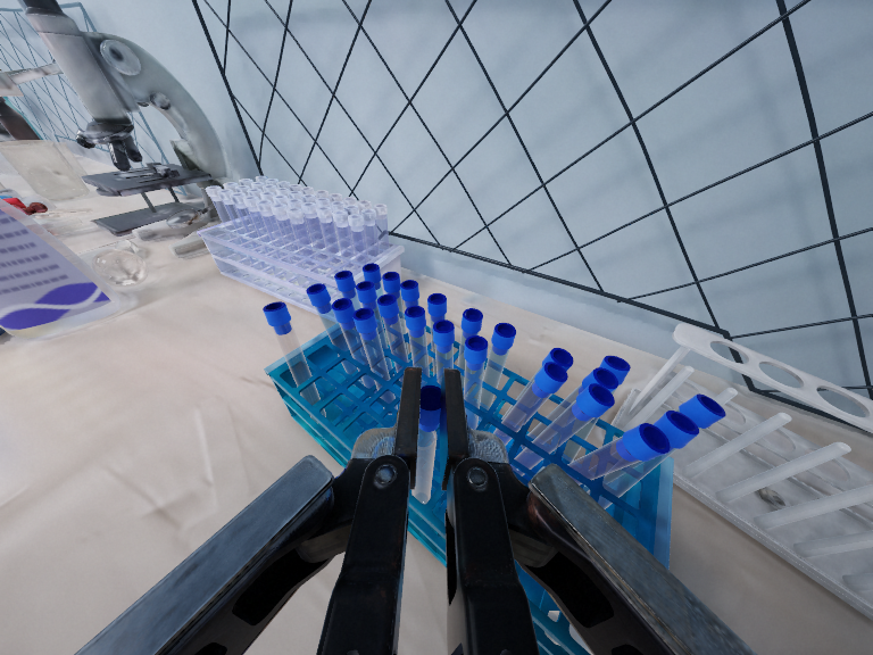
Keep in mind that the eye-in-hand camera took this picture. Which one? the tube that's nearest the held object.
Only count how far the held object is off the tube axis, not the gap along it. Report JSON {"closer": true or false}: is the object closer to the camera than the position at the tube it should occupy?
{"closer": false}
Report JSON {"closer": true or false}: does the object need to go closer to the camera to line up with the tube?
{"closer": true}
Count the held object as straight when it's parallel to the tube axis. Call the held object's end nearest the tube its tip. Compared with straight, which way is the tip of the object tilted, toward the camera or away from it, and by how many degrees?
Toward the camera, 4°
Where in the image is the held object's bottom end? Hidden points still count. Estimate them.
(428, 423)
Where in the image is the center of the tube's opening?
(423, 436)
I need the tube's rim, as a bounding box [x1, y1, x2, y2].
[412, 425, 434, 447]
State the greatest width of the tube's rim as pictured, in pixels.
22 px
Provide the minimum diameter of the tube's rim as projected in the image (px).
21 px
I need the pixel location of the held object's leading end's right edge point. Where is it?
(439, 423)
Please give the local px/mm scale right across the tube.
2.2
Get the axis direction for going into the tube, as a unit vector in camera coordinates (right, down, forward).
[-0.05, 0.74, 0.67]
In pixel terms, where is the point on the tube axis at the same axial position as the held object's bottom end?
(423, 433)
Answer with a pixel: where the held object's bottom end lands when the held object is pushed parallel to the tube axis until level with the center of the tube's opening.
(428, 425)
